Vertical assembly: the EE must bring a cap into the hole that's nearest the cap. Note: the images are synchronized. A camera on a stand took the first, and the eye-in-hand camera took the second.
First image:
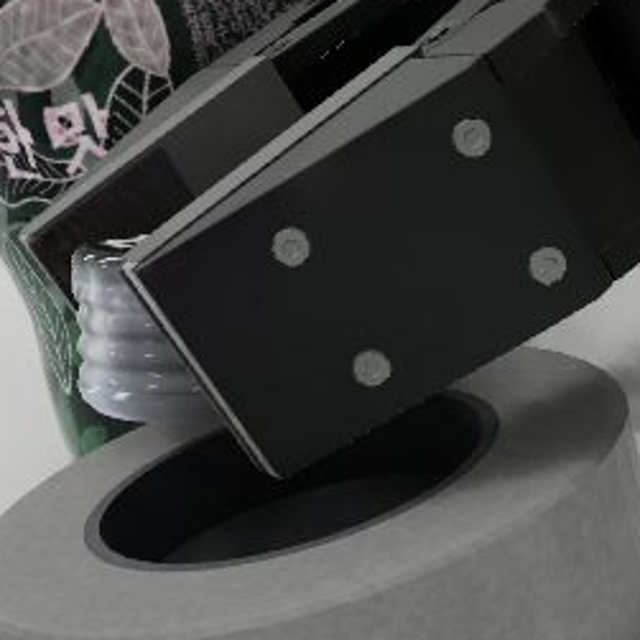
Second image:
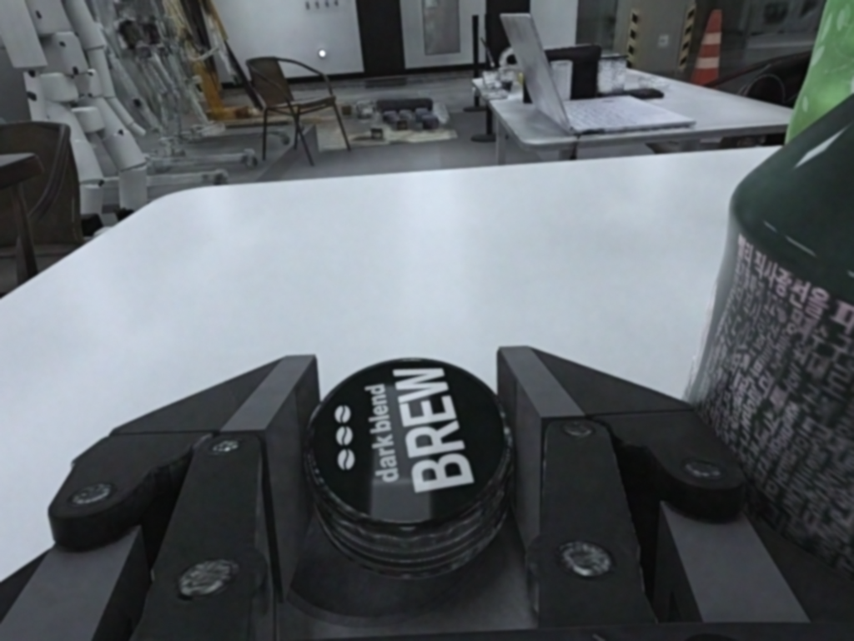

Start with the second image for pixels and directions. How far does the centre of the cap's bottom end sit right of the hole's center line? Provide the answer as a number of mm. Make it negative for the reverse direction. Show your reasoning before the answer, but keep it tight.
Leading end at [412, 482], hole at [380, 510]
Gap along the axis ≈ 8.2 mm
Pushed straight in, it lands at [415, 510]
Its miss has a component of 35.4 px right
Scale that way ≈ 4.83 px/mm
Offset = 35.4 / 4.83 = 7.3 mm
Answer: +7.3

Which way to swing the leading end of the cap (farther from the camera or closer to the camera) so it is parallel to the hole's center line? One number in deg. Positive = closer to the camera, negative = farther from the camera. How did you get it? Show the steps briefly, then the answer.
Leading end at [412, 482]
10 mm back along its center line: [410, 454]
If it were straight, that would be at [408, 445]
The difference has a component of 8.4 px closer to the camera
At about 3.75 px/mm, that's 8.4 / 3.75 = 2.2 mm
Its upper end leans asin(2.2 / 10) = 13° that way, so its leading end points farther from the camera
Answer: +13

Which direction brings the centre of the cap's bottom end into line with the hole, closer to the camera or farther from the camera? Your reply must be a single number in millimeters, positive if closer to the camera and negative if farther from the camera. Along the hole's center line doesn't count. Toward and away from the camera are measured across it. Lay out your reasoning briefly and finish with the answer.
The second image: leading end at [412, 482], hole at [380, 510]
The first image: leading end at [250, 390], hole at [290, 471]
Let g be the gap along the axis, d the offset away from the second image's camera, and s the offset to the right in the second image
s ≈ 7.3 mm
In the second image it looks 3.9 mm out along the axis: 0.66 g + 0.75 d - 0.04 s = 3.9
In the first image it looks 10.2 mm out along the axis: 0.94 g - 0.14 d + 0.3 s = 10.2
Solving: g = 8.3 mm, d = -1.7 mm
Answer: -1.7

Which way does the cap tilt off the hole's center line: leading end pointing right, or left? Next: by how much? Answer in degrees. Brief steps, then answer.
Leading end at [412, 482]
10 mm back along its center line: [410, 454]
If it were straight, that would be at [408, 445]
The difference has a component of 0.3 px right
At about 5.31 px/mm, that's 0.3 / 5.31 = 0.1 mm
Its upper end leans asin(0.1 / 10) = 1° that way, so its leading end points left
Answer: 1 deg left
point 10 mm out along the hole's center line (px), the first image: [265, 389]
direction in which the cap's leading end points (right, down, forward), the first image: [0.07, 0.96, 0.27]
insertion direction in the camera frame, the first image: [0.25, 0.89, 0.38]
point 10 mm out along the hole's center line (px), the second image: [374, 476]
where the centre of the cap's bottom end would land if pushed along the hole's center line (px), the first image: [270, 455]

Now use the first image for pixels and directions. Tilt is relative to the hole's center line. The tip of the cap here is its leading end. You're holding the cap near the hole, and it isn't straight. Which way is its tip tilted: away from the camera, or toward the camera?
toward

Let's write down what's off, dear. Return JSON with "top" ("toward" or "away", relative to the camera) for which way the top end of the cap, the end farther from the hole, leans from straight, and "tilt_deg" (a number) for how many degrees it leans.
{"top": "away", "tilt_deg": 6}
